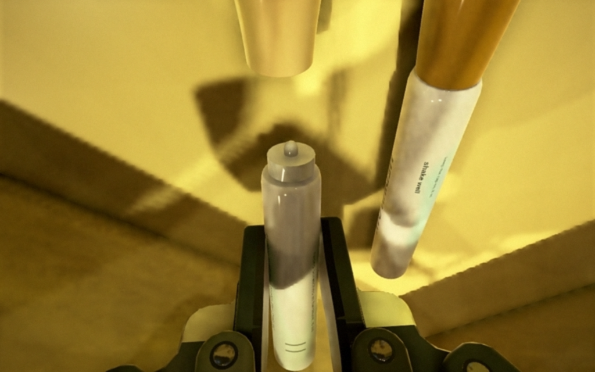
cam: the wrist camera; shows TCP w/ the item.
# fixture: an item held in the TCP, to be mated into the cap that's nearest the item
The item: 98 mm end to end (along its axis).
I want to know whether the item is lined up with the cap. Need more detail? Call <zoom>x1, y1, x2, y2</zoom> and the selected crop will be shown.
<zoom>160, 0, 460, 300</zoom>
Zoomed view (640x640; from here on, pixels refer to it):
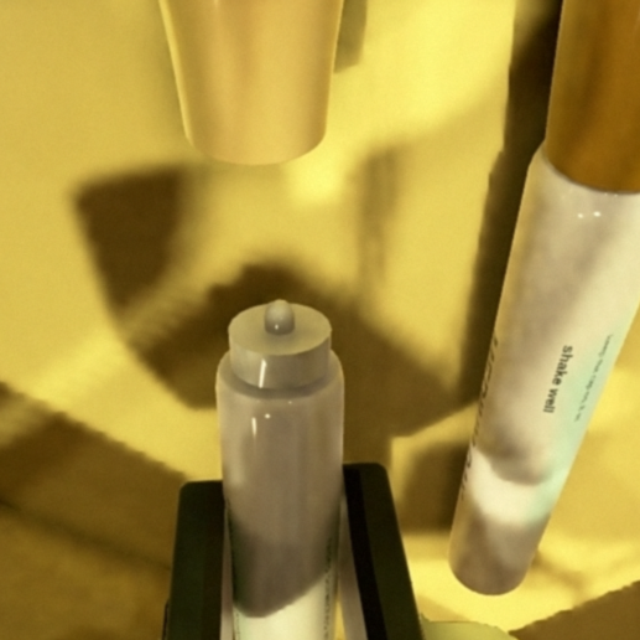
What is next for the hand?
Swing the item's rear end 12.9 degrees further from the camera, pivoting on its leading end. Shift the item 2 mm to the left and 5 mm further from the camera. Then push it straight in.
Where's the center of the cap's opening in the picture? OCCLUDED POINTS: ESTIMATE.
(256, 128)
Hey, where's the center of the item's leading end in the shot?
(278, 301)
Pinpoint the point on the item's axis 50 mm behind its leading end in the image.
(285, 583)
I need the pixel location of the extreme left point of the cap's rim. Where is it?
(192, 129)
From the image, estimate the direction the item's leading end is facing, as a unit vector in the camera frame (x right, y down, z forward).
[-0.01, -0.81, -0.58]
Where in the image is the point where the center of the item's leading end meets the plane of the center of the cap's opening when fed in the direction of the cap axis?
(277, 156)
